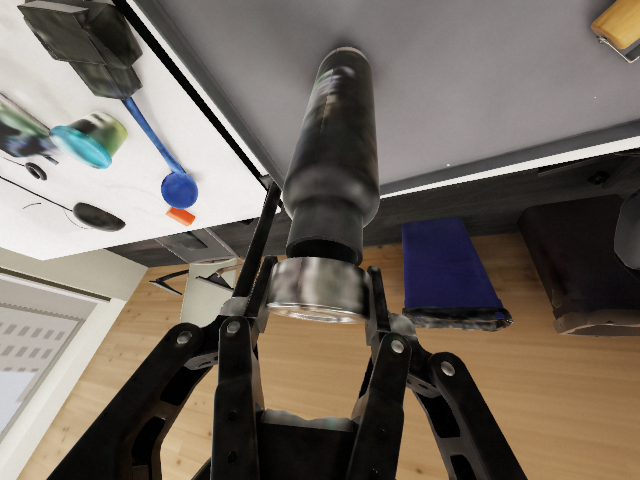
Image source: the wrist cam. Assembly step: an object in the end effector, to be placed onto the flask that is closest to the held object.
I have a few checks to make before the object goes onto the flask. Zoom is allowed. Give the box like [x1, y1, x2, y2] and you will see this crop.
[250, 200, 400, 350]
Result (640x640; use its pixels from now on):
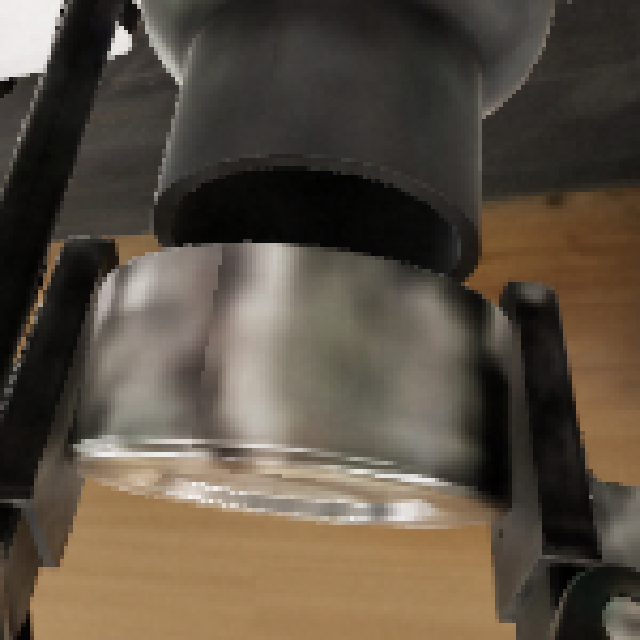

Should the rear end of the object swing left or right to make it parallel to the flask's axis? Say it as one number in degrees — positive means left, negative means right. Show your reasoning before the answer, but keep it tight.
Leading end at (304, 319)
20 mm back along its center line: (288, 469)
If it were straight, that would be at (287, 466)
The difference has a component of 1.6 px right
At about 7.85 px/mm, that's 1.6 / 7.85 = 0.2 mm
Its rear end leans asin(0.2 / 20) = 1° that way, so its leading end points left
Answer: 1

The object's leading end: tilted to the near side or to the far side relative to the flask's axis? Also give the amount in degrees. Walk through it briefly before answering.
Leading end at (304, 319)
20 mm back along its center line: (288, 469)
If it were straight, that would be at (287, 466)
The difference has a component of 3.8 px to the far side
At about 1.96 px/mm, that's 3.8 / 1.96 = 1.9 mm
Its rear end leans asin(1.9 / 20) = 5° that way, so its leading end points to the near side
Answer: Near side, 5°

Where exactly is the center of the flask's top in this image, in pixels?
(313, 248)

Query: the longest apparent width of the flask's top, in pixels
333 px

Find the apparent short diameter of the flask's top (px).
157 px

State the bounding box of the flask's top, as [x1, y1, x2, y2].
[150, 155, 482, 315]

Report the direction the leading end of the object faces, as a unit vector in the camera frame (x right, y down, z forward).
[0.10, -0.89, 0.45]

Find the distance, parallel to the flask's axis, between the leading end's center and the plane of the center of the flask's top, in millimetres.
11.4 mm

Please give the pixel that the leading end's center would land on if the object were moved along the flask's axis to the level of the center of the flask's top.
(312, 247)
